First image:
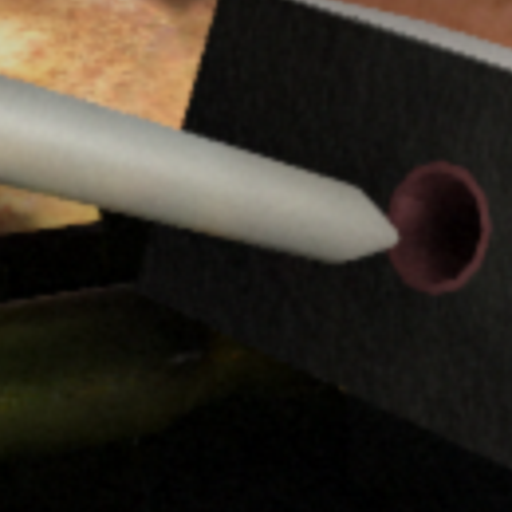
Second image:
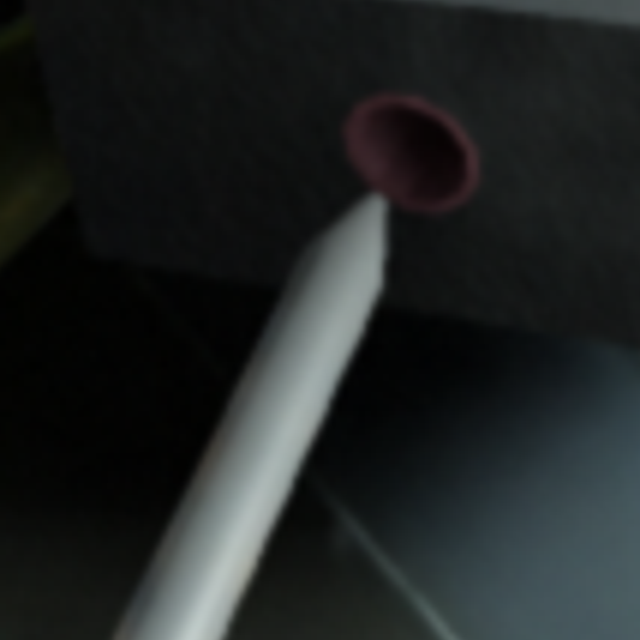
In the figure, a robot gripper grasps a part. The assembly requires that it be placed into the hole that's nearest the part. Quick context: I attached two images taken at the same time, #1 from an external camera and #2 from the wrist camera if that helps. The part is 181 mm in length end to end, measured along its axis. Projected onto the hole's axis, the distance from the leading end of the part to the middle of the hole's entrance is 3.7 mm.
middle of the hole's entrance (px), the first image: (436, 227)
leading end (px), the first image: (388, 237)
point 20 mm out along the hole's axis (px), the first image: (252, 209)
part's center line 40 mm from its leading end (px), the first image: (67, 141)
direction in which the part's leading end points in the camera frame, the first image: [0.38, 0.23, 0.89]
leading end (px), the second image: (373, 203)
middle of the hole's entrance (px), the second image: (411, 154)
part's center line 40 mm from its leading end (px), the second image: (189, 579)
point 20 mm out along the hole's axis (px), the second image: (280, 356)
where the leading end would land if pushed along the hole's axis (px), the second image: (397, 168)
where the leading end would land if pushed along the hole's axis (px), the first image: (419, 240)
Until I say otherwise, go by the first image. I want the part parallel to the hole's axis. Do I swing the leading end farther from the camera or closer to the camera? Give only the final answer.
closer
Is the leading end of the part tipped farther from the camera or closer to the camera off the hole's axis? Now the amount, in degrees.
farther, 11 degrees
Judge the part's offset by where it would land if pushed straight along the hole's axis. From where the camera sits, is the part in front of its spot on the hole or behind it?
behind
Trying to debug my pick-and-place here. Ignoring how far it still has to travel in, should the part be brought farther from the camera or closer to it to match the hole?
Closer
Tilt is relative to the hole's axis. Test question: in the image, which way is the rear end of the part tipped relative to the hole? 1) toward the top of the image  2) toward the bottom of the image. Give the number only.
1
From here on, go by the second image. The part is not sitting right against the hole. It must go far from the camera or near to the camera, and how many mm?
Near to the camera, by 2 mm.
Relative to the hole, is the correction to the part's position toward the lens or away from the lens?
Toward the lens
